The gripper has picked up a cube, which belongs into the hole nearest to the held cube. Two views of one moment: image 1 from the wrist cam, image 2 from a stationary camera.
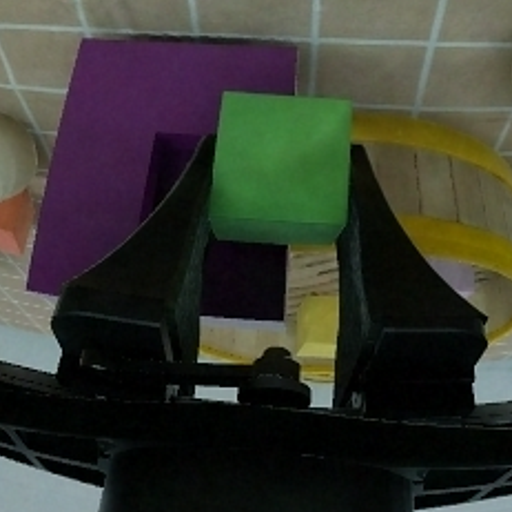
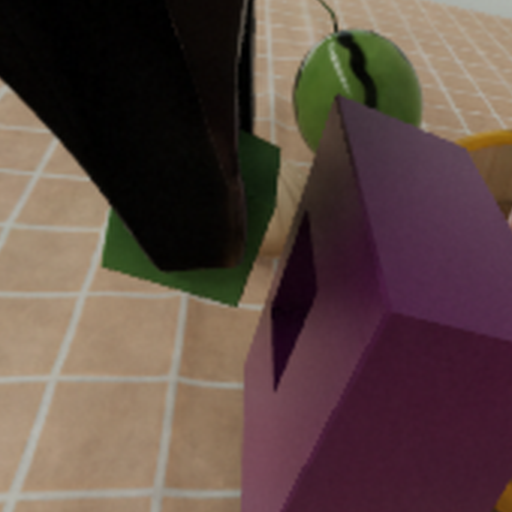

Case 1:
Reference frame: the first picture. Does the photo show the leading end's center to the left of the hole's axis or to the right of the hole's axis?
right

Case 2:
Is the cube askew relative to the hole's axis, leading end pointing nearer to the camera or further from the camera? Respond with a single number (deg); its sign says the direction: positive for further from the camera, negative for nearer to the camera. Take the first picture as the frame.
4.3

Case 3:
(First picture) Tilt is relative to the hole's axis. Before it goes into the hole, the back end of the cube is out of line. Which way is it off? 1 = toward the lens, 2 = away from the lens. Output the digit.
1

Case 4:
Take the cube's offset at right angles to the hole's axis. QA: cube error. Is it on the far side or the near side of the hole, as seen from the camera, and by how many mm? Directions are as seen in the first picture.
Near side, 11 mm

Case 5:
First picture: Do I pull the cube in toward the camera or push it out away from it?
Push it out away from the camera, 11 mm.

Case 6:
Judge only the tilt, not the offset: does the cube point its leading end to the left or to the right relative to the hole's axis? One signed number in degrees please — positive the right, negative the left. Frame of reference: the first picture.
-2.7

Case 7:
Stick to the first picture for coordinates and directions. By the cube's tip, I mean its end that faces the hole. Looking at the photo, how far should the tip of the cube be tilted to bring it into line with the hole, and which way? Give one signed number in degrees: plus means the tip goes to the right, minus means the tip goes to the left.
2.7°
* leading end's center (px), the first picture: (278, 190)
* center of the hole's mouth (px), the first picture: (200, 185)
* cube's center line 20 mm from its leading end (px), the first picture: (281, 171)
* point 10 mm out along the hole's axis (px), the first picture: (195, 174)
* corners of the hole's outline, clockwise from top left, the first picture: (153, 131), (261, 138), (254, 242), (137, 232)
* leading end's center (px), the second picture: (260, 227)
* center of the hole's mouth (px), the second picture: (290, 300)
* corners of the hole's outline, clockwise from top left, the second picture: (307, 202), (317, 291), (273, 399), (271, 306)
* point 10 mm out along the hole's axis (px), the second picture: (251, 290)
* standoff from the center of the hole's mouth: 8 mm
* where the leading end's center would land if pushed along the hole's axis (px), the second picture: (289, 235)
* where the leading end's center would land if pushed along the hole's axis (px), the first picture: (279, 198)
